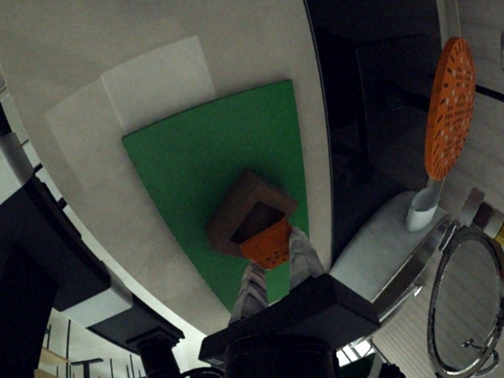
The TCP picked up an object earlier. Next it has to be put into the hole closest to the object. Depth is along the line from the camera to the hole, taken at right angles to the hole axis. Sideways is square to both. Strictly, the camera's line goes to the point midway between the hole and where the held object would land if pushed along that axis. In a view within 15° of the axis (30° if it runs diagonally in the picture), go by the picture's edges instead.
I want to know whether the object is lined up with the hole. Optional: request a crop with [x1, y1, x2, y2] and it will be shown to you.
[200, 150, 340, 290]
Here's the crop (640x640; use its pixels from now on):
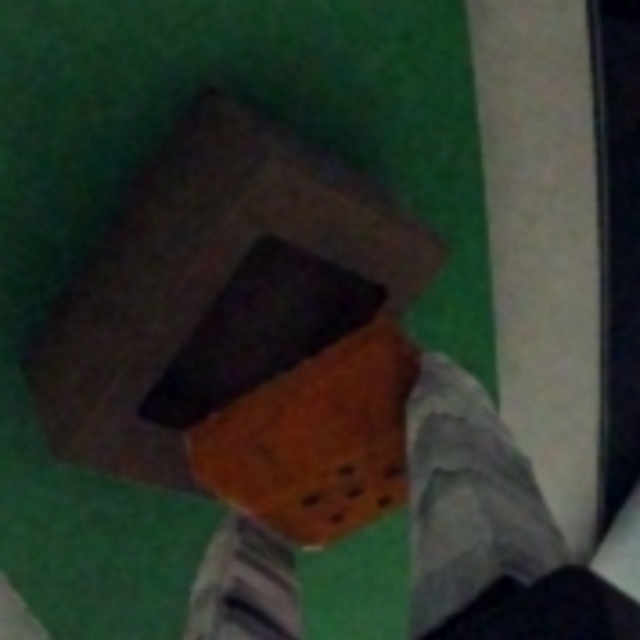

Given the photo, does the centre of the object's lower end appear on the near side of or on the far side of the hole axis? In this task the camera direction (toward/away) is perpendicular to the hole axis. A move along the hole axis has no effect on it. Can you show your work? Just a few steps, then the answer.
Leading end at (327, 411), hole at (266, 353)
Gap along the axis ≈ 15.5 mm
Pushed straight in, it lands at (292, 363)
Its miss has a component of 23.2 px to the far side
Scale that way ≈ 3.47 px/mm
Offset = 23.2 / 3.47 = 6.7 mm
Final answer: Far side

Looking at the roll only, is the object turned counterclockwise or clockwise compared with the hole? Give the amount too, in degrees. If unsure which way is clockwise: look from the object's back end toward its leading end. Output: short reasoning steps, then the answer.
Across its leading end, its midline runs from (234, 463) to (425, 354)
Matched to the hole, that would run from (255, 473) to (407, 341)
So it's rolled about 17° clockwise
Final answer: Clockwise, 17°

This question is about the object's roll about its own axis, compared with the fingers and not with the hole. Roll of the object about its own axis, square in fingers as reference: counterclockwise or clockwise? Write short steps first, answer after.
Across its leading end, its midline runs from (234, 463) to (425, 354)
Square in the fingers, that would run from (252, 472) to (409, 342)
So it's rolled about 15° clockwise
Final answer: Clockwise

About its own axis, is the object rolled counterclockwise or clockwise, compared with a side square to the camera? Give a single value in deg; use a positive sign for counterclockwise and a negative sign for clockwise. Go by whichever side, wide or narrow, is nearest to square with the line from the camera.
+19

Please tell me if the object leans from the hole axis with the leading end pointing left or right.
Right

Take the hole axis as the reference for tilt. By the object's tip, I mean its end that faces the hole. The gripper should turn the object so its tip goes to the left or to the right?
So the tip goes to the left.

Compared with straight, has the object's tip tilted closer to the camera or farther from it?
Closer to the camera.

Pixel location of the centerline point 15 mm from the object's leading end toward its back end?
(348, 475)

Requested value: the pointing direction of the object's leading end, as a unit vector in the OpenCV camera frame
[-0.19, -0.61, 0.77]

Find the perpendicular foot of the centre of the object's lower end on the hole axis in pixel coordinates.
(301, 402)

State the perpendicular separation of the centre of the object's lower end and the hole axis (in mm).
7.3 mm
